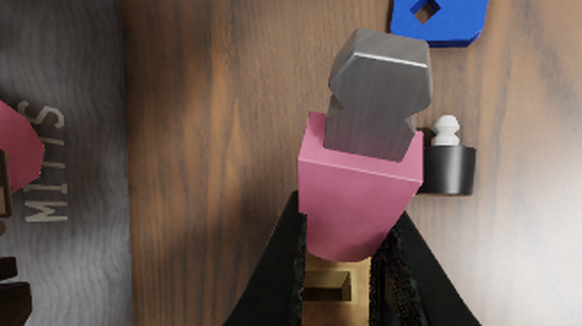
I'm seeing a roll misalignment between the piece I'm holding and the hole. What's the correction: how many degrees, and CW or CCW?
10° CCW
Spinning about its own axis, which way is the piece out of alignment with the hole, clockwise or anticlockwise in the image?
It's out clockwise.
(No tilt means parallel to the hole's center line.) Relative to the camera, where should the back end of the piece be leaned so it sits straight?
Away from the camera
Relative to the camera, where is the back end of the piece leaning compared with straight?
Toward the camera
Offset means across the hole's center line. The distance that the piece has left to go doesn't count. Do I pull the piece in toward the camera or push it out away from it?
Pull it in toward the camera, 3.6 mm.
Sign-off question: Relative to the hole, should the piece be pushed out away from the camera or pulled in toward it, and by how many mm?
In toward the camera, 3.6 mm
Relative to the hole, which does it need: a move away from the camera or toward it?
toward
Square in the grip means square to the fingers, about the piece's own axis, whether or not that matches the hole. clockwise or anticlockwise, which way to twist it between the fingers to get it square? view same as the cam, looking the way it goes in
anticlockwise
